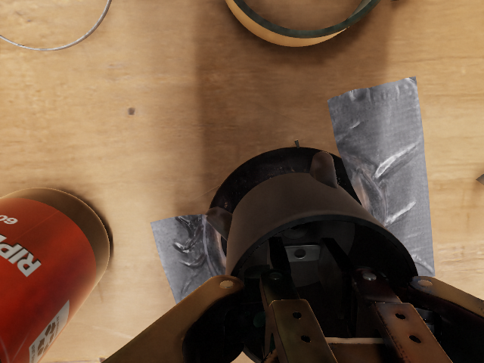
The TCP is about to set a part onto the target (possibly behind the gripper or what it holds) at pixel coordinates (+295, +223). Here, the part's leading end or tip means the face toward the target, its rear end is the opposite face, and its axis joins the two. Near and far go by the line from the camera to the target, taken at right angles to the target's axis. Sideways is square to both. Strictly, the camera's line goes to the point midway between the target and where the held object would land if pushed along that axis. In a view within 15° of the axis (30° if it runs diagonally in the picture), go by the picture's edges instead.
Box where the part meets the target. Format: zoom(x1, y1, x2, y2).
zoom(240, 180, 340, 280)
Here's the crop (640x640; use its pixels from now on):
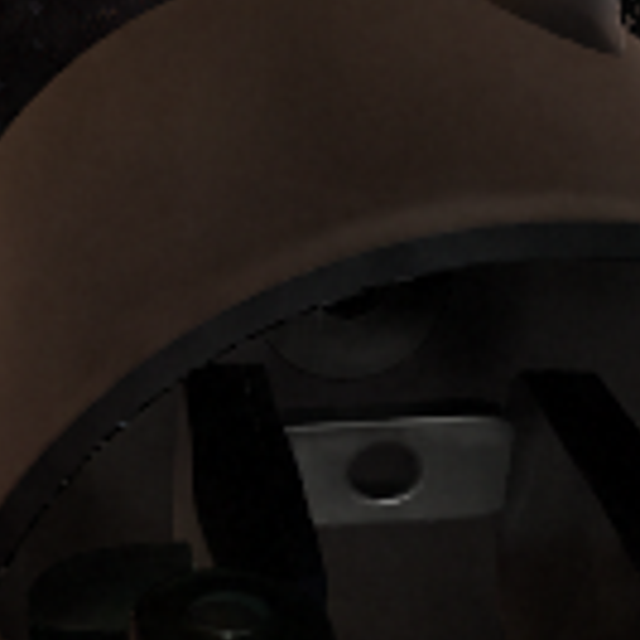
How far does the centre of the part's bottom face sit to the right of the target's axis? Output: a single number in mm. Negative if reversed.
-4
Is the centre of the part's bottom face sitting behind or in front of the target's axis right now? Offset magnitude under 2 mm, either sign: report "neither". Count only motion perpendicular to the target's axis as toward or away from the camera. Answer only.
behind
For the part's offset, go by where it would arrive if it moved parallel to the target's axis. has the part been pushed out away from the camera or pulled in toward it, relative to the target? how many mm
pushed out away from the camera, 5 mm
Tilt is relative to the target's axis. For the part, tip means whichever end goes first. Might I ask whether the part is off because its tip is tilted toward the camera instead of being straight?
Yes
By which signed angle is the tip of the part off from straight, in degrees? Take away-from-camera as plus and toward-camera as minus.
-5°
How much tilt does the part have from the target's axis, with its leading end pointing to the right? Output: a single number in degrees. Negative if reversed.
+3
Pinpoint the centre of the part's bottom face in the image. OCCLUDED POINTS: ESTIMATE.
(377, 452)
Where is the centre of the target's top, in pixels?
(351, 281)
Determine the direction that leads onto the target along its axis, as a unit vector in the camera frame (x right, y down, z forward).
[-0.01, -0.26, 0.97]
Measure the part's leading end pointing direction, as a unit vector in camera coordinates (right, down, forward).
[0.00, -0.36, 0.93]
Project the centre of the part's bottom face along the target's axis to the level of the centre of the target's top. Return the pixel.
(335, 344)
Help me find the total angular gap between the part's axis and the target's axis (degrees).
6°
